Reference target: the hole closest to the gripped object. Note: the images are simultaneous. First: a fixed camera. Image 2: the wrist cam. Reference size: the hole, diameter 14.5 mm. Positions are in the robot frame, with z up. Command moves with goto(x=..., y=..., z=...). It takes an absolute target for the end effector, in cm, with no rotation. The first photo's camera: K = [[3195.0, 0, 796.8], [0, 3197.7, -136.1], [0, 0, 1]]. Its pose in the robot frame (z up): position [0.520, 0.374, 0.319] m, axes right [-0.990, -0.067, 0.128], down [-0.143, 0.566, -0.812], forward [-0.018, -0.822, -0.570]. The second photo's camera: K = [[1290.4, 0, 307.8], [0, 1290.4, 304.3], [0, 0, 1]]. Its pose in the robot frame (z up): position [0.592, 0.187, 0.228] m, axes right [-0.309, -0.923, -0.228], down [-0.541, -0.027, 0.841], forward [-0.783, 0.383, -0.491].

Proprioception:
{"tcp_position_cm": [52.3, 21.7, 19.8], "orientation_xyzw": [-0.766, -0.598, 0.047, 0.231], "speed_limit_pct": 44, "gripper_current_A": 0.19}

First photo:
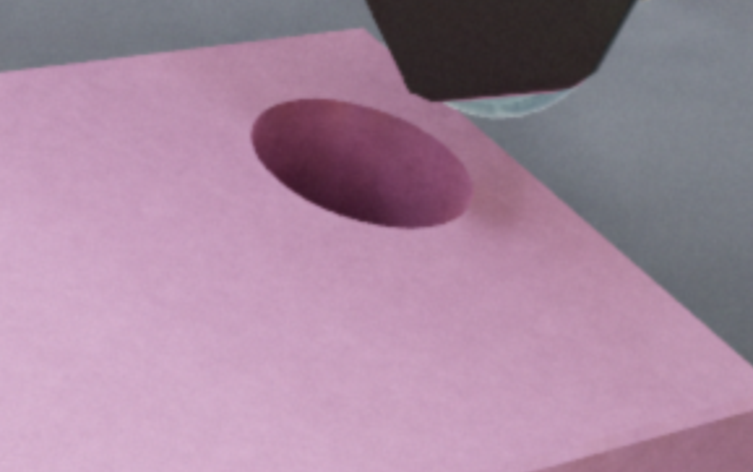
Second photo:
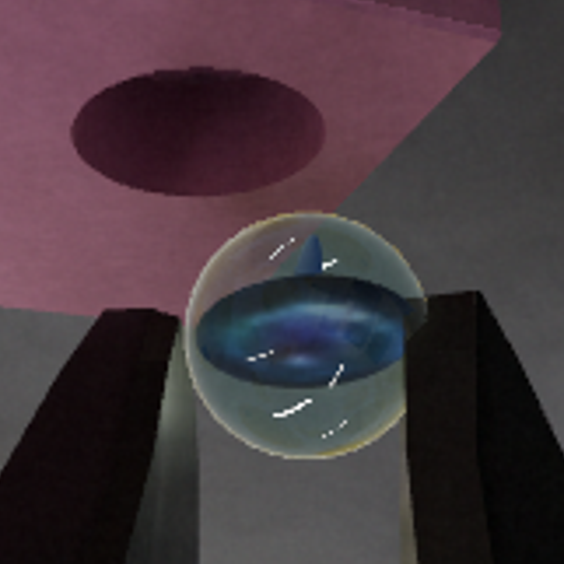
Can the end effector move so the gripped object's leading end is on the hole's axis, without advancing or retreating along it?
goto(x=52.9, y=22.1, z=20.0)
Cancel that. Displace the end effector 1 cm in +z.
goto(x=52.3, y=21.7, z=20.8)
